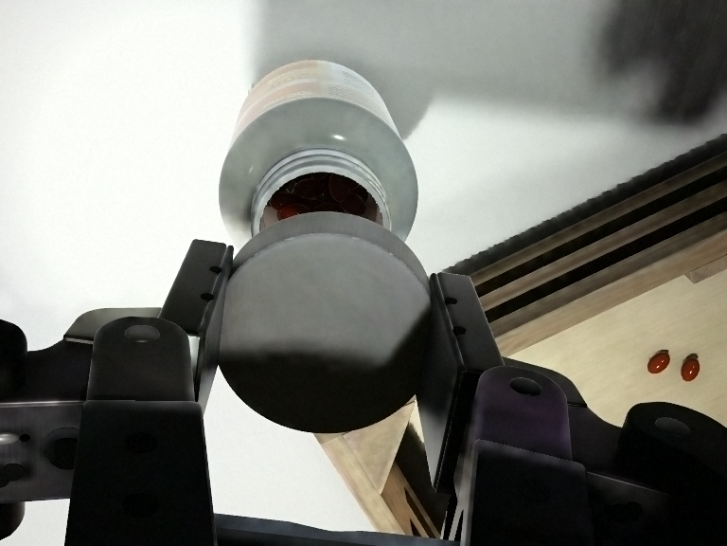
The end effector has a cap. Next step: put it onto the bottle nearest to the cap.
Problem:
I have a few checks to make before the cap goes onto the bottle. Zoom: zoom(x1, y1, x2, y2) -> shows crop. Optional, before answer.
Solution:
zoom(130, 80, 560, 510)
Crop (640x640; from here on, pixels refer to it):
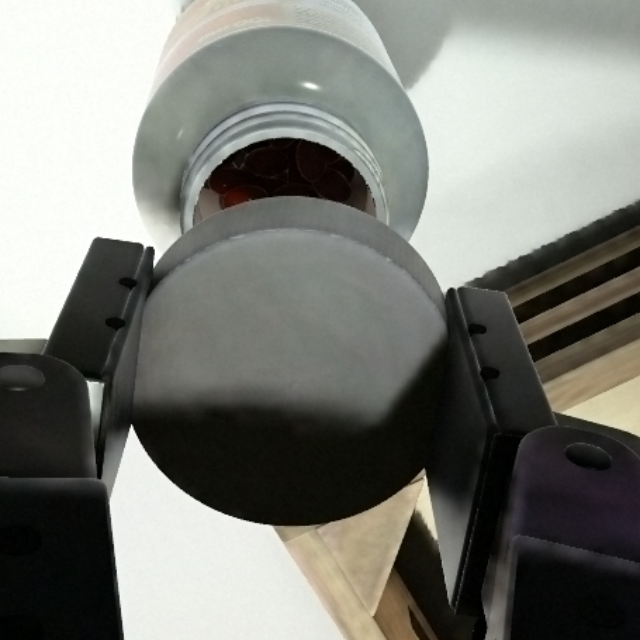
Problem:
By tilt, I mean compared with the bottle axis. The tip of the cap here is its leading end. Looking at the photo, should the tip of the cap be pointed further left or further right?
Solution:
It should be pointed further left.
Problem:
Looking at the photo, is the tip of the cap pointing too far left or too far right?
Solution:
It's pointing too far right.
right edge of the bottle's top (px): x=387, y=218
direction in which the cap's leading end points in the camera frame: [-0.02, -0.40, 0.92]
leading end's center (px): x=292, y=346
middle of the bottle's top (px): x=285, y=226
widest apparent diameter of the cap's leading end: 318 px
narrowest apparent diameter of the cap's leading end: 286 px
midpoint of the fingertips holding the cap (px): x=293, y=337
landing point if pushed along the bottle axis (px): x=281, y=196
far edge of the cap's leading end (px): x=303, y=482
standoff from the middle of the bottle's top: 57 mm
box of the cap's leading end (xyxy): [133, 195, 451, 483]
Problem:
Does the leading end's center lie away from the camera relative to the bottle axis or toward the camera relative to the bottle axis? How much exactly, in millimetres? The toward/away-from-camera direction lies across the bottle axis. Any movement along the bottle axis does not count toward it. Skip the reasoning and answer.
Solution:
5 mm toward
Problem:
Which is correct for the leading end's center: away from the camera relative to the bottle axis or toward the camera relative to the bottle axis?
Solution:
toward
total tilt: 3°
